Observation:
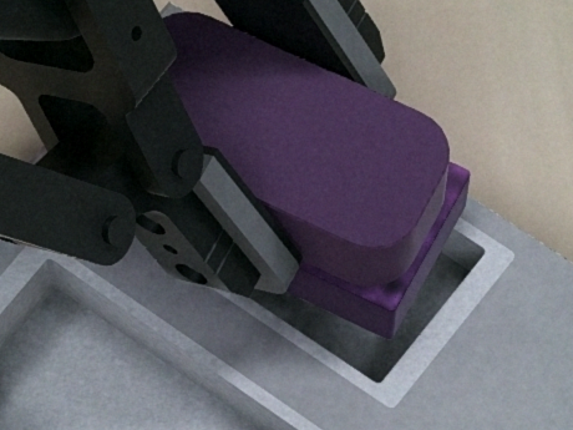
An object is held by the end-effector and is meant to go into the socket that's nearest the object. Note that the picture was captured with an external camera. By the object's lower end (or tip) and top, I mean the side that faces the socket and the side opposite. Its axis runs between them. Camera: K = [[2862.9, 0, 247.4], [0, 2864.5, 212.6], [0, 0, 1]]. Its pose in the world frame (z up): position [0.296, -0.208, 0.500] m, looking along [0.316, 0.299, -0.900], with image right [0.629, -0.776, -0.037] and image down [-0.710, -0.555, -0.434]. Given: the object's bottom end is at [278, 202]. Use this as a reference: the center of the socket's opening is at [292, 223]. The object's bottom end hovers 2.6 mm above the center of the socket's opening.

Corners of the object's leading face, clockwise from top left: [171, 65], [467, 204], [391, 344], [90, 200]
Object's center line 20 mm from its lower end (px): [278, 156]
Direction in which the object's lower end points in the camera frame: [0.01, 0.41, 0.91]
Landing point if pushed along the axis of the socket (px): [279, 208]
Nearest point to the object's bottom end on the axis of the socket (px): [291, 217]
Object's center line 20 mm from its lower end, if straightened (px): [275, 153]
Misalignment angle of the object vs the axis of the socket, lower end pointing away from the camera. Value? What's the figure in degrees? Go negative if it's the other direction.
2
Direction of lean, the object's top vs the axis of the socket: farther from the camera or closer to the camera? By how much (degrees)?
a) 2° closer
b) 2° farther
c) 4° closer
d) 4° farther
a
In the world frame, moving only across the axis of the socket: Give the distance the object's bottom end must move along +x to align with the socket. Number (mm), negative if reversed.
-1.0
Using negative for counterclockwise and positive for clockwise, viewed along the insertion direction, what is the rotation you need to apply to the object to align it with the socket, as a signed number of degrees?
+10°
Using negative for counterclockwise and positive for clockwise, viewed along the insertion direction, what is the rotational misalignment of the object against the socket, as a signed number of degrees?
-10°
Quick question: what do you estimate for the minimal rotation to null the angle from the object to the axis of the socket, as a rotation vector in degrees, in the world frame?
[-2, 0, 0]
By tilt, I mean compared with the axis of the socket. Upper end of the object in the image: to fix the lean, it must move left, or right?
left
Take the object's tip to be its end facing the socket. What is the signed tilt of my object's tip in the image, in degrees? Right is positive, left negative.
-2°
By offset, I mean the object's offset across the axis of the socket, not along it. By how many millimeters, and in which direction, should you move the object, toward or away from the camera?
3.3 mm toward the camera
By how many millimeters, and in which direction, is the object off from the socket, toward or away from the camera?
3.3 mm away from the camera
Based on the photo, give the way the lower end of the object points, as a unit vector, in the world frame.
[0.01, 0.04, -1.00]
